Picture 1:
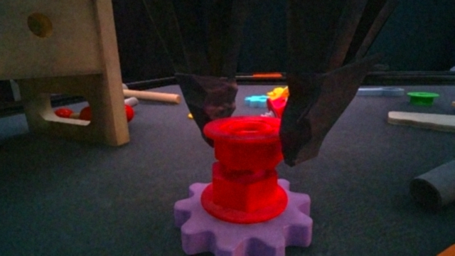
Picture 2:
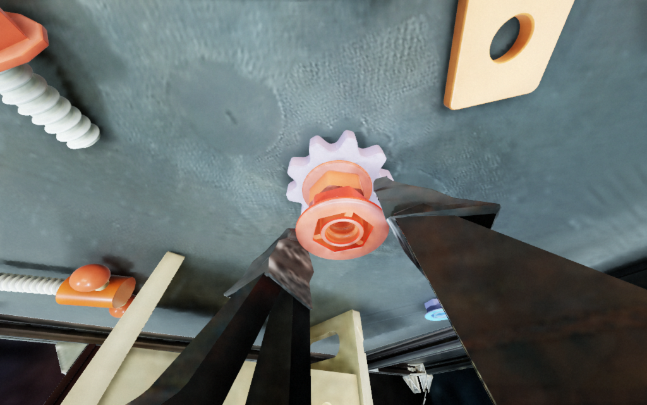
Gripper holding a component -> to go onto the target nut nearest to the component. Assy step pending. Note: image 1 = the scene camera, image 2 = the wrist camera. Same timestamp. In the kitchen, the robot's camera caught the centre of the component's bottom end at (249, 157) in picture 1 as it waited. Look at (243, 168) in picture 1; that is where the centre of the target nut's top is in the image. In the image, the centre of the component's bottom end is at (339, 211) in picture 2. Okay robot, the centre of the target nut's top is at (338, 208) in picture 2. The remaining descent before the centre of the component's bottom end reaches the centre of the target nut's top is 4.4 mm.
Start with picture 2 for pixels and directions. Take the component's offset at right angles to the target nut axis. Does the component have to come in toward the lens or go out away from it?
out
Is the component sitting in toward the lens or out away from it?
in
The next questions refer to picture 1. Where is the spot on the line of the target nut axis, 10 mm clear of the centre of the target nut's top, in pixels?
(243, 144)
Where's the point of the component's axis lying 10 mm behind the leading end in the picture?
(249, 132)
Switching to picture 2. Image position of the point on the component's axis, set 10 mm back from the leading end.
(341, 229)
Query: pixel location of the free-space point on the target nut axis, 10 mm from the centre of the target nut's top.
(340, 224)
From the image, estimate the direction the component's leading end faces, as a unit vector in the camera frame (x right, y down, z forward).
[-0.01, -0.66, 0.75]
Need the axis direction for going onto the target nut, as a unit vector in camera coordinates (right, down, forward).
[-0.01, -0.66, 0.75]
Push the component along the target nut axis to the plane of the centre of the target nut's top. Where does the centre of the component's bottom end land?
(339, 204)
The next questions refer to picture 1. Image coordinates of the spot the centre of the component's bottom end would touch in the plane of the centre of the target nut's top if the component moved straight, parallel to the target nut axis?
(249, 167)
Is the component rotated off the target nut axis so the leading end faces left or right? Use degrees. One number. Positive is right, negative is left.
0
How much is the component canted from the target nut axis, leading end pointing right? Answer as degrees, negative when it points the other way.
0
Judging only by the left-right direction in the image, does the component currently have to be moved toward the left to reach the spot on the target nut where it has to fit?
Yes
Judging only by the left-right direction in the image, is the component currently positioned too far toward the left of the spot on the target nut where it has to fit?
No
